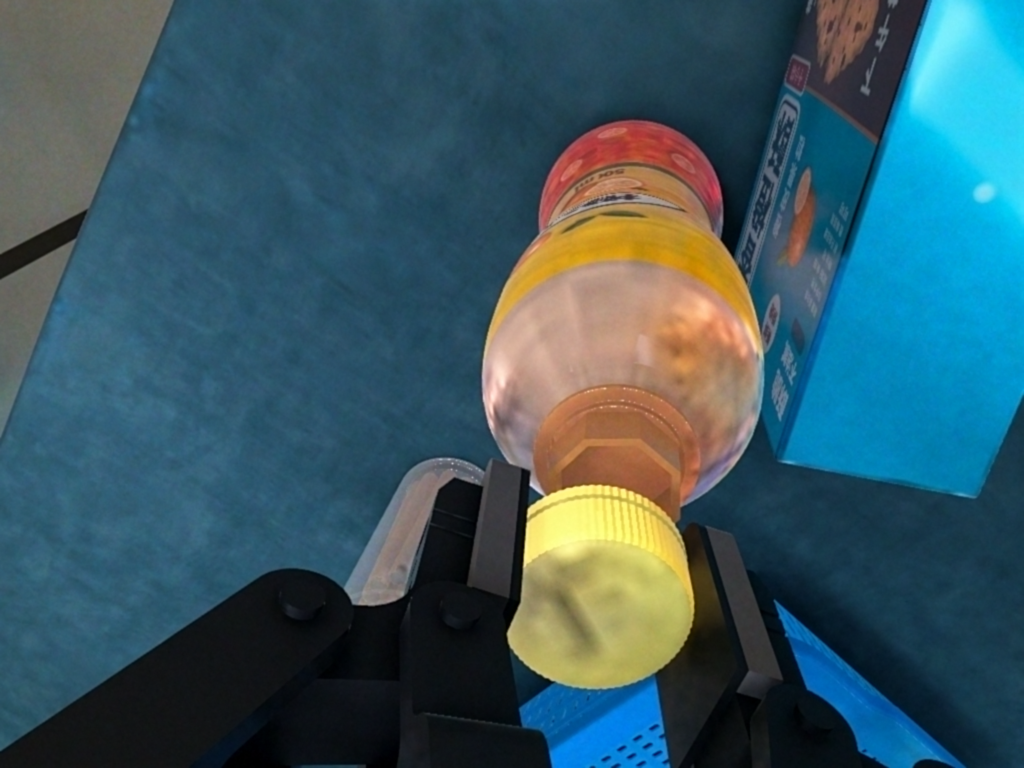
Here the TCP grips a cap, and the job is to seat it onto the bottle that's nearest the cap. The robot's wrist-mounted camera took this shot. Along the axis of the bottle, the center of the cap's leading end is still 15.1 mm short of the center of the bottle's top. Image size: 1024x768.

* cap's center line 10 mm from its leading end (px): (596, 602)
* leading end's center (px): (592, 563)
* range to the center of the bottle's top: 15.8 cm
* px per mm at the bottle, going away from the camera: 4.7
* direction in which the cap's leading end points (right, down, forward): [0.03, -0.41, 0.91]
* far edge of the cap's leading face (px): (590, 636)
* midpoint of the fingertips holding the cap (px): (591, 560)
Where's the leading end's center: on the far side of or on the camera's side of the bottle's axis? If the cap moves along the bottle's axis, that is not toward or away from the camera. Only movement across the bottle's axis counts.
far side
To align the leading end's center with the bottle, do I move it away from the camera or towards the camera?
towards
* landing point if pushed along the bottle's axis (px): (595, 511)
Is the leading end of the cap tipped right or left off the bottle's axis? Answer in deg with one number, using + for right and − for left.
-4.9
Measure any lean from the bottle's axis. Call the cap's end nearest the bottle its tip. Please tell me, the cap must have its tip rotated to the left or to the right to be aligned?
To the right.
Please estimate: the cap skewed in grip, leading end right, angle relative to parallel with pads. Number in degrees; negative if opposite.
-0.6
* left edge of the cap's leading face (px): (500, 562)
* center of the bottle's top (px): (614, 496)
